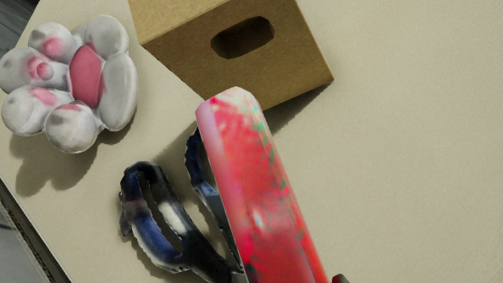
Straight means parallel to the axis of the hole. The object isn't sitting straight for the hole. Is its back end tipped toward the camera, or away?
Toward

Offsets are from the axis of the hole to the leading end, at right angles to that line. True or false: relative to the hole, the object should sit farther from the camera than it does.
False

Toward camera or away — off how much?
1 mm away from the camera.

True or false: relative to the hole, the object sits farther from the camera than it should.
True

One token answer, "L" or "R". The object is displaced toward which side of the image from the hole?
L

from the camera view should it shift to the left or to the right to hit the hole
to the right

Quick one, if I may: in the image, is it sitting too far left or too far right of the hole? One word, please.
left

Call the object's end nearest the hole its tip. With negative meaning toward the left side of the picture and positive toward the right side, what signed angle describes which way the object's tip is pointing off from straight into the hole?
-2°
